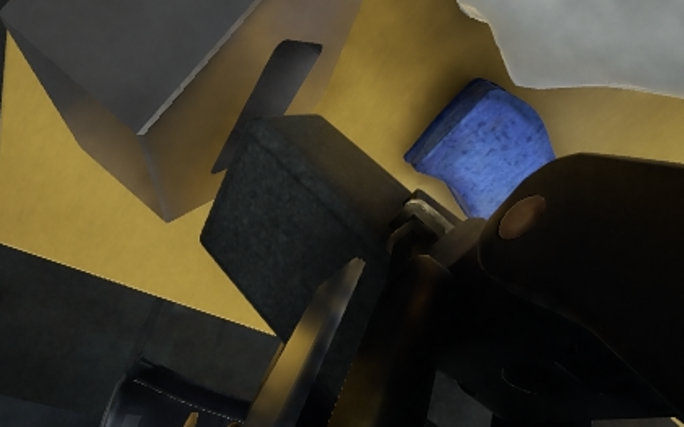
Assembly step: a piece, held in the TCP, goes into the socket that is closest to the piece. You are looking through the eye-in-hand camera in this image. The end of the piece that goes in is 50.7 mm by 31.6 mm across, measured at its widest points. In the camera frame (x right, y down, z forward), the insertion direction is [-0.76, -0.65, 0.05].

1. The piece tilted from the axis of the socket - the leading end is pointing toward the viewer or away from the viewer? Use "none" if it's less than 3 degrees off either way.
away
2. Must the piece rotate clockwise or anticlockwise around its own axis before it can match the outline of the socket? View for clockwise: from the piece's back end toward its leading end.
clockwise
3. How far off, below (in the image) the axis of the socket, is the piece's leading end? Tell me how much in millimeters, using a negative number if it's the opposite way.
19.0
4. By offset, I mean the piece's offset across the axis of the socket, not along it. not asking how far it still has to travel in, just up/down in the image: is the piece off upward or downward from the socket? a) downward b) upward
a
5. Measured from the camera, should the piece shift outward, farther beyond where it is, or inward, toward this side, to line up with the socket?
Outward
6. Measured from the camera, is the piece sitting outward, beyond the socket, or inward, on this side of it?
Inward
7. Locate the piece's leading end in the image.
(255, 174)
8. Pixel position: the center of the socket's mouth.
(267, 109)
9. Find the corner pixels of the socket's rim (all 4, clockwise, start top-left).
(280, 36), (325, 45), (259, 155), (207, 177)
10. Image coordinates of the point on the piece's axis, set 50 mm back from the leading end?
(366, 288)
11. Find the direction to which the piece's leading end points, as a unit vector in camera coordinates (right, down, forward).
[-0.69, -0.66, 0.29]
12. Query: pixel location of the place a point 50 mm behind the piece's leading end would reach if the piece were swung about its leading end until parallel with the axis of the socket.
(373, 276)
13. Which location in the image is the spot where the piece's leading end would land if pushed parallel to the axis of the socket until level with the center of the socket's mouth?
(225, 149)
